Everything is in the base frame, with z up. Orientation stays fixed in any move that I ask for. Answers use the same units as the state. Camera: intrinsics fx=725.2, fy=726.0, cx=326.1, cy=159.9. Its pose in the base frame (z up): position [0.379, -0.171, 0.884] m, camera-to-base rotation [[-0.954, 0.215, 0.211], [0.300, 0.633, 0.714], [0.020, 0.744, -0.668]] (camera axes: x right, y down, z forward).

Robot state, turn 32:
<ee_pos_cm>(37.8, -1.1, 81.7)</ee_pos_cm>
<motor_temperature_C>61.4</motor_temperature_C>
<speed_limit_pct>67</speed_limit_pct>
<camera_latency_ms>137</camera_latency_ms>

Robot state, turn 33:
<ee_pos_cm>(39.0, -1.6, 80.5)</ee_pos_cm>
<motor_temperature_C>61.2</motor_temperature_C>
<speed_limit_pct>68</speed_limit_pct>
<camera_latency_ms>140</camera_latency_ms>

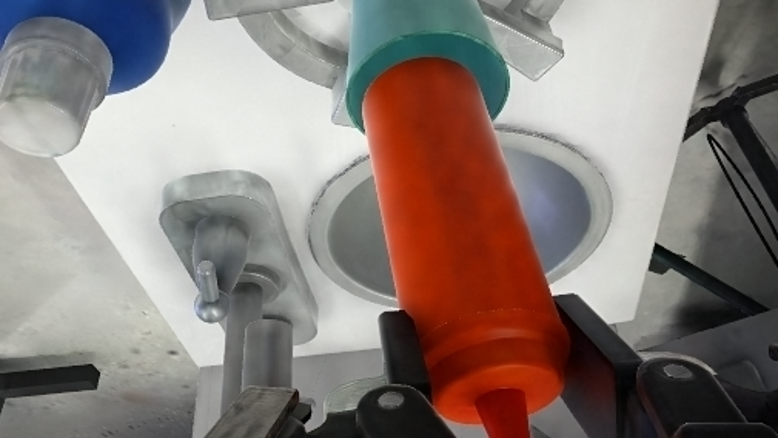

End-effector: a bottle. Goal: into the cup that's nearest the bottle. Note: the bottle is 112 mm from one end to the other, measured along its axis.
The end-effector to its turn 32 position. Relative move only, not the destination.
(-1.2, 0.5, 1.2)
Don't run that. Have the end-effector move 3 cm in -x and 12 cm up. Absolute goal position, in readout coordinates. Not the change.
(36.0, -1.6, 92.5)
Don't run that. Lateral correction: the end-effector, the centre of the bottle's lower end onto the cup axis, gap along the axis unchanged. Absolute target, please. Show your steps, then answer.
Now at (39.0, -1.6, 80.5)
Move by (-0.2, 0.0, 0.0)
x: 39.0 - 0.2 = 38.8
y: -1.6 + 0.0 = -1.6
z: 80.5 + 0.0 = 80.5
Answer: (38.8, -1.6, 80.5)
